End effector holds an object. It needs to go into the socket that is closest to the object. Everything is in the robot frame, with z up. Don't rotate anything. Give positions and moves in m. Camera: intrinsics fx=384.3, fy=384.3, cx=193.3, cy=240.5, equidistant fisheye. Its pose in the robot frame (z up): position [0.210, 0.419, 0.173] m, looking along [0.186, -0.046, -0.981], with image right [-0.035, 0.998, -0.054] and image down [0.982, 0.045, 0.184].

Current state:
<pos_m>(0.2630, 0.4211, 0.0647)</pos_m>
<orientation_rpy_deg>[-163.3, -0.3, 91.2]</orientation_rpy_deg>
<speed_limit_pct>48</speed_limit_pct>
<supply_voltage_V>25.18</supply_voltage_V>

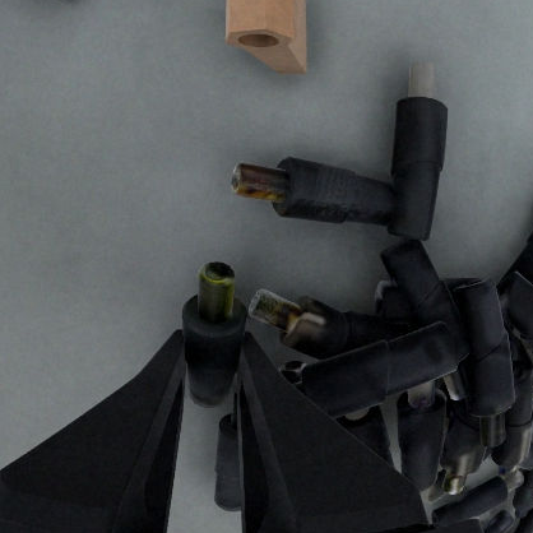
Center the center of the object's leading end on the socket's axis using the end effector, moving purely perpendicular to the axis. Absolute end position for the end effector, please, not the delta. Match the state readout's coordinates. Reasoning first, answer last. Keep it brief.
Now at (0.2630, 0.4211, 0.0647)
Move by (0.0000, 0.0078, 0.0010)
x: 0.2630 + 0.0000 = 0.2630
y: 0.4211 + 0.0078 = 0.4289
z: 0.0647 + 0.0010 = 0.0657
So: (0.2630, 0.4289, 0.0657)
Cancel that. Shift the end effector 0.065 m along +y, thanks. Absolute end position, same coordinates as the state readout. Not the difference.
(0.2630, 0.4861, 0.0647)
